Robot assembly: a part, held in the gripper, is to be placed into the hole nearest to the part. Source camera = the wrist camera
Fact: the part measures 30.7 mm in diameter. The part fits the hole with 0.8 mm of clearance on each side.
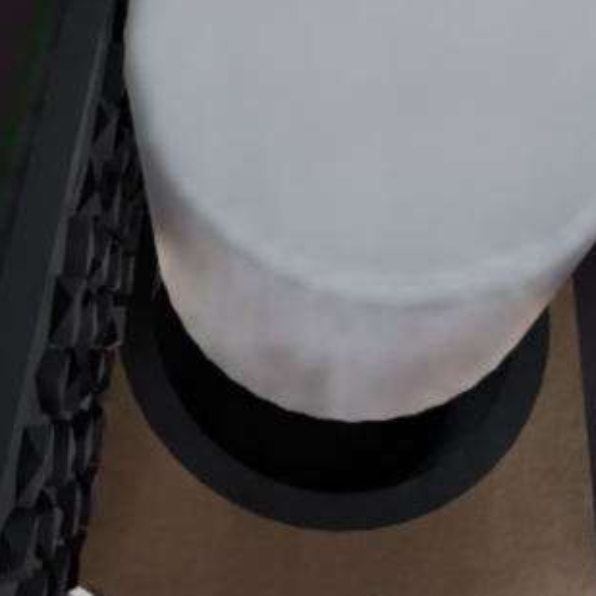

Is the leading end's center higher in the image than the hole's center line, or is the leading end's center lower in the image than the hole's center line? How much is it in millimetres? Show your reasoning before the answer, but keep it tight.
Leading end at [354, 229], hole at [339, 307]
Gap along the axis ≈ 13.7 mm
Pushed straight in, it lands at [324, 276]
Its miss has a component of 30.5 px up in the image
Scale that way ≈ 11.01 px/mm
Offset = 30.5 / 11.01 = 2.8 mm
Answer: Higher, 2.8 mm
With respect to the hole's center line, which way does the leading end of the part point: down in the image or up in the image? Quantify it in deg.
0°
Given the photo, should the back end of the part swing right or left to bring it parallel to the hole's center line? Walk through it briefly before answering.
Leading end at [354, 229]
30 mm back along its center line: [394, 64]
If it were straight, that would be at [456, 72]
The difference has a component of 61.7 px left
At about 17.16 px/mm, that's 61.7 / 17.16 = 3.6 mm
Its back end leans asin(3.6 / 30) = 7° that way, so its leading end points right
Answer: Right
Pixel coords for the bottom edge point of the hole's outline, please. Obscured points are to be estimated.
[338, 493]
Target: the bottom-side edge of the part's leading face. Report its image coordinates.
[354, 424]
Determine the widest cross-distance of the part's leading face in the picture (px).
392 px
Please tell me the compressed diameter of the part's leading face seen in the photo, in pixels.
370 px
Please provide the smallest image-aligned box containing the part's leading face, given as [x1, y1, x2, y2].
[156, 50, 547, 424]
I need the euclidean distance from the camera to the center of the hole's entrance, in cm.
11.6 cm
